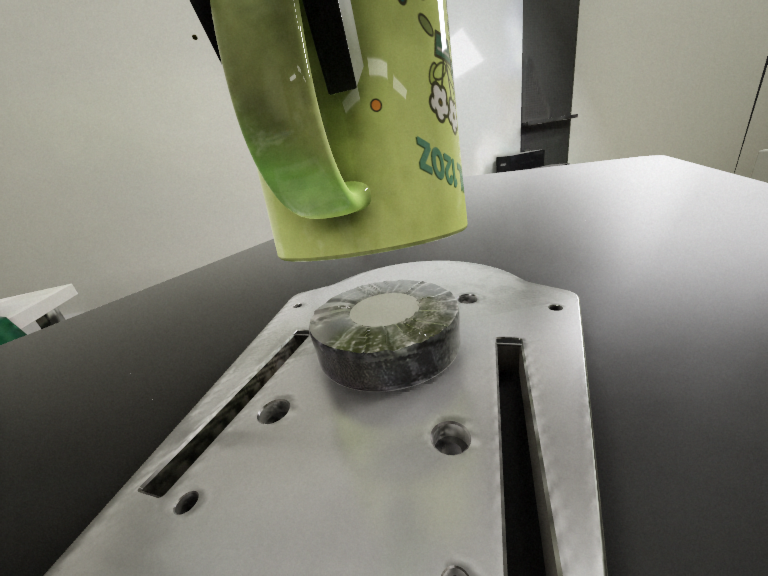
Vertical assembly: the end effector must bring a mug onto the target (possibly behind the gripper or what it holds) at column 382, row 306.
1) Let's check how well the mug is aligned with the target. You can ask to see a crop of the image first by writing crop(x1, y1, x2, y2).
crop(190, 10, 570, 390)
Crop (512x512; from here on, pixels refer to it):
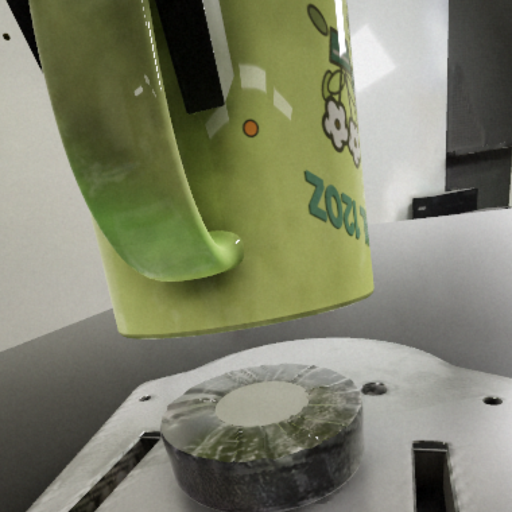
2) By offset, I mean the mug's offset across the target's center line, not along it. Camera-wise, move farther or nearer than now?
Nearer
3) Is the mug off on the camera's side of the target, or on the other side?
the other side
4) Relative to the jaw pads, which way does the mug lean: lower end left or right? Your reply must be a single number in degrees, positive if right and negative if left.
0
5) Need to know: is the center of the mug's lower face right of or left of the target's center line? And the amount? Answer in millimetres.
right, 1 mm
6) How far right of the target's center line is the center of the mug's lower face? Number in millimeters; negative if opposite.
1
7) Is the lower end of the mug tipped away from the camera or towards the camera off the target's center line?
towards
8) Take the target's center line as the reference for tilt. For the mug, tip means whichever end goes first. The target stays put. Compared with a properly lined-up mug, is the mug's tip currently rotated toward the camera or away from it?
The tip is rotated 8° toward the camera.
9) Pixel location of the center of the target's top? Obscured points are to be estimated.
[259, 399]
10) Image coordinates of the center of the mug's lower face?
[246, 310]
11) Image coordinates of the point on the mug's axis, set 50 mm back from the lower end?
[220, 152]
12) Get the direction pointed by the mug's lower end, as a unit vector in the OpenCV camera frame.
[0.16, 0.95, 0.27]
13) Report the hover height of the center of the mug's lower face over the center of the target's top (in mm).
31 mm
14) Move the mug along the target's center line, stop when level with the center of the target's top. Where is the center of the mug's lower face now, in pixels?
[260, 389]
